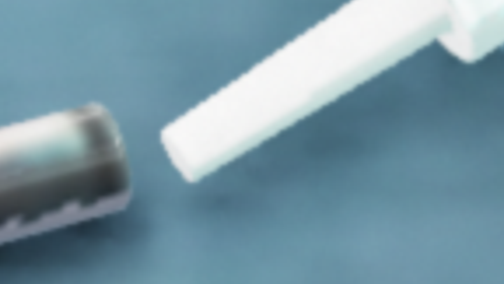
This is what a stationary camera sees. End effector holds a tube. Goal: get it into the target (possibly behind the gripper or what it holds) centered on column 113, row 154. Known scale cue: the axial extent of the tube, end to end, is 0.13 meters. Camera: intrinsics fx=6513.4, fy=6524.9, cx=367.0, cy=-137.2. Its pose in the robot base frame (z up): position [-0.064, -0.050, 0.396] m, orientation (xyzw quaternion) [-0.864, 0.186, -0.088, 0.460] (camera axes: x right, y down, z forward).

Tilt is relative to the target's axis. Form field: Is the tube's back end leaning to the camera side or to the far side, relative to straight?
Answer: The back end leans 5° to the camera side.

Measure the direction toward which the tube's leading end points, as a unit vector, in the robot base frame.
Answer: [-0.95, -0.12, -0.27]

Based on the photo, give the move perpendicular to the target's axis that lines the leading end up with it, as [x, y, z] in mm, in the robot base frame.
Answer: [0.0, 3.4, -0.3]

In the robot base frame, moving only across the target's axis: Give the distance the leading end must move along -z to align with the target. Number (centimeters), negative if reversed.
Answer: 0.03

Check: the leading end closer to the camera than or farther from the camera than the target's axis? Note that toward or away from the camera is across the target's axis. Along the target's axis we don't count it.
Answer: Closer

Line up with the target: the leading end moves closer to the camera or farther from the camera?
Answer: Farther
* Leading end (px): [176, 157]
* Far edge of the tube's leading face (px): [170, 158]
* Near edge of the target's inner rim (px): [125, 151]
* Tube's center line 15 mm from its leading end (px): [300, 78]
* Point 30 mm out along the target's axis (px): [387, 79]
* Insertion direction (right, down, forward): [-0.92, 0.24, -0.32]
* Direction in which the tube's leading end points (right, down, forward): [-0.82, 0.51, -0.24]
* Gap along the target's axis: 0.55 cm
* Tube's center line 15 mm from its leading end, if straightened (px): [314, 119]
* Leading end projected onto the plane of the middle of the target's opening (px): [125, 171]
